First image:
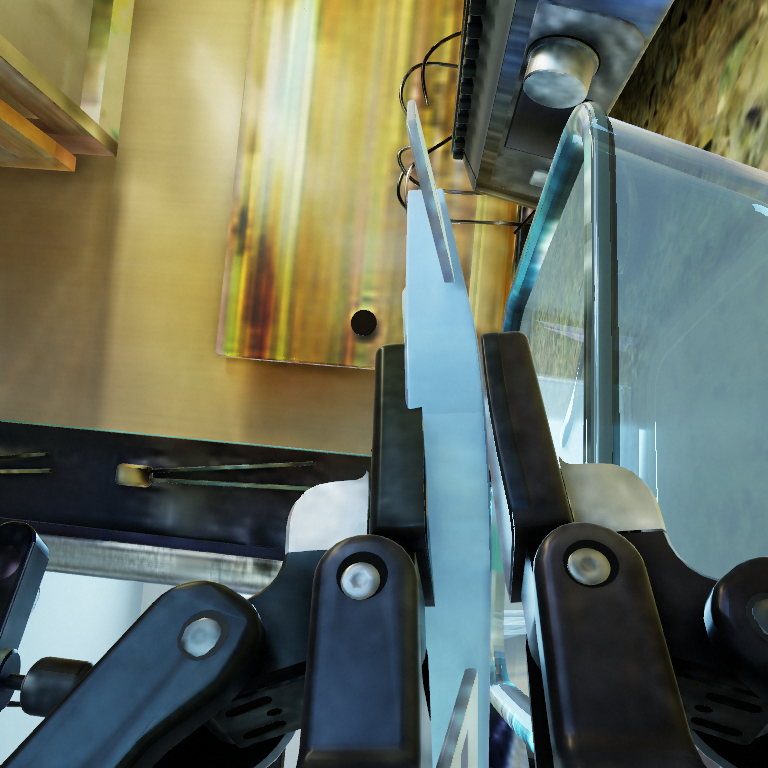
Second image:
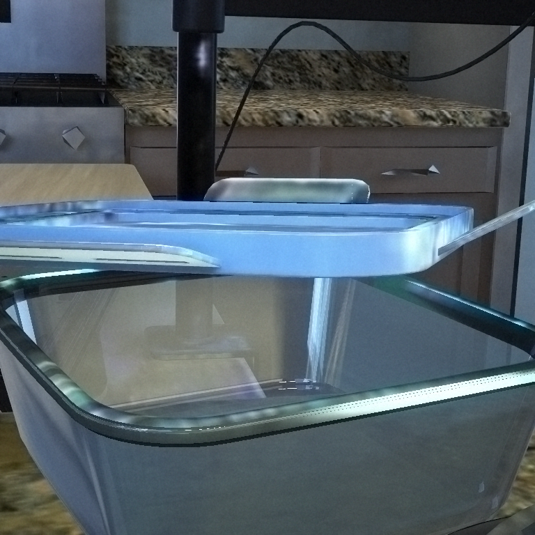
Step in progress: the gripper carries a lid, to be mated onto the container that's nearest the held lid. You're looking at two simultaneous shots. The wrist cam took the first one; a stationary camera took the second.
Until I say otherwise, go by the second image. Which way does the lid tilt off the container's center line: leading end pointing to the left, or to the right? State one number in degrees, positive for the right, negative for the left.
1.0
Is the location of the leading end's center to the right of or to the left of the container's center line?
left
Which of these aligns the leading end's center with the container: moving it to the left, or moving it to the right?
right
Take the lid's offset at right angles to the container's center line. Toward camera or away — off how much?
17.2 mm away from the camera.
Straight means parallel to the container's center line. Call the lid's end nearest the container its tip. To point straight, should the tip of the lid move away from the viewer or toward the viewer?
away
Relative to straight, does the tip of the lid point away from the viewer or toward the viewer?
toward
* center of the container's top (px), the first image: (520, 446)
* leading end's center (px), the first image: (458, 508)
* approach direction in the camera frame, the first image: [0.99, 0.09, -0.06]
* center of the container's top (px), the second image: (254, 312)
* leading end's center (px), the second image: (204, 244)
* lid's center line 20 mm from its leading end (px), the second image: (204, 187)
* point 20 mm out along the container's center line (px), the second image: (256, 254)
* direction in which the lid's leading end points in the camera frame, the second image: [0.00, 0.99, 0.11]
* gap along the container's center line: 19.3 mm
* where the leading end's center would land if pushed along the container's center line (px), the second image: (204, 297)
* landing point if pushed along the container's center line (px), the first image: (522, 515)
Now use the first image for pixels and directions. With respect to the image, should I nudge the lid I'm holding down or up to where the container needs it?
up
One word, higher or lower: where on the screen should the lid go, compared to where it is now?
higher
